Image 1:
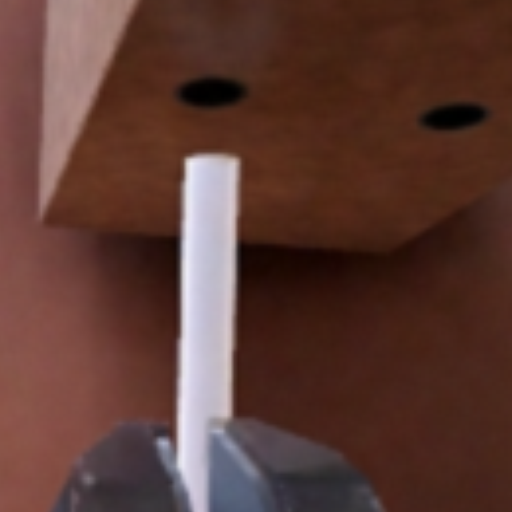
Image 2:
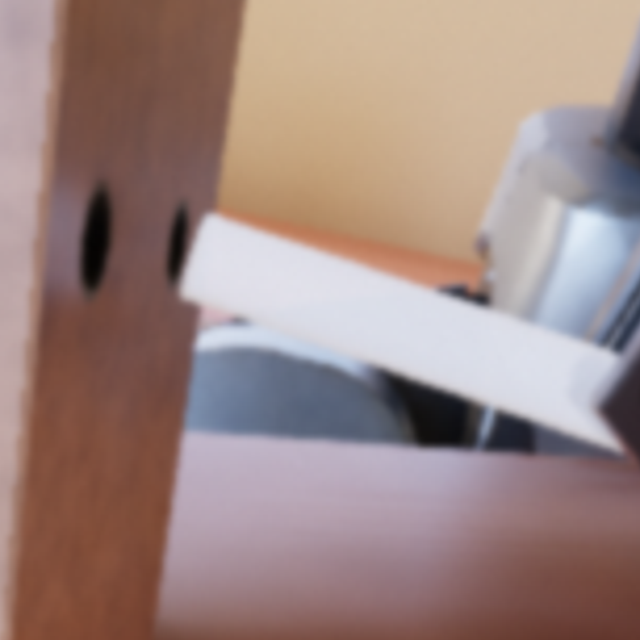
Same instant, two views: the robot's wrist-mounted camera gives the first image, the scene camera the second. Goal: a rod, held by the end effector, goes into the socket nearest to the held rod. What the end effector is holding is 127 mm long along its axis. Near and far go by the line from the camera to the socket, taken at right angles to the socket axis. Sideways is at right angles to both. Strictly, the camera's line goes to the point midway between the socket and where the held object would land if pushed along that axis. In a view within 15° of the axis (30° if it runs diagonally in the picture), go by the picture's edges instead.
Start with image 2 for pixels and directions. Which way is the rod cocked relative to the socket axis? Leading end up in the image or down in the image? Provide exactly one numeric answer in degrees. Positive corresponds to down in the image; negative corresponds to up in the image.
-11
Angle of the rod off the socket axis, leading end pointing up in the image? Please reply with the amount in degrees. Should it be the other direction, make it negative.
11
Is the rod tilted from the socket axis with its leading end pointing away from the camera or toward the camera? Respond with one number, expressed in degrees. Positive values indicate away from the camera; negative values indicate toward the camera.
-3
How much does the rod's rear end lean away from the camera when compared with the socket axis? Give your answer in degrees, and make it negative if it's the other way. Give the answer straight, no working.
3
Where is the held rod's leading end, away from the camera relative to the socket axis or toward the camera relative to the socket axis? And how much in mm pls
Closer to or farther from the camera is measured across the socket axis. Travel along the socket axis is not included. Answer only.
Away, 0.2 mm
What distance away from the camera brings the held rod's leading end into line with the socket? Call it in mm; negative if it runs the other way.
-0.2
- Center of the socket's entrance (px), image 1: [211, 93]
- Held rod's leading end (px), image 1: [211, 159]
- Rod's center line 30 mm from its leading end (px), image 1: [204, 462]
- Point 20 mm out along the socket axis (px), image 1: [207, 290]
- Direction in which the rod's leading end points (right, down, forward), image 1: [0.01, -1.00, -0.09]
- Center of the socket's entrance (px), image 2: [96, 242]
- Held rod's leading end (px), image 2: [195, 255]
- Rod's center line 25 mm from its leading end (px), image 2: [564, 383]
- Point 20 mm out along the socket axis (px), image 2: [401, 276]
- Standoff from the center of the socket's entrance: 6.8 mm
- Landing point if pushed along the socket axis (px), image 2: [97, 244]
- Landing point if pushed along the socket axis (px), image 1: [213, 94]
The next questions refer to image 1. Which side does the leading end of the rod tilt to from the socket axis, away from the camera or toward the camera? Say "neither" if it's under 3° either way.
Toward
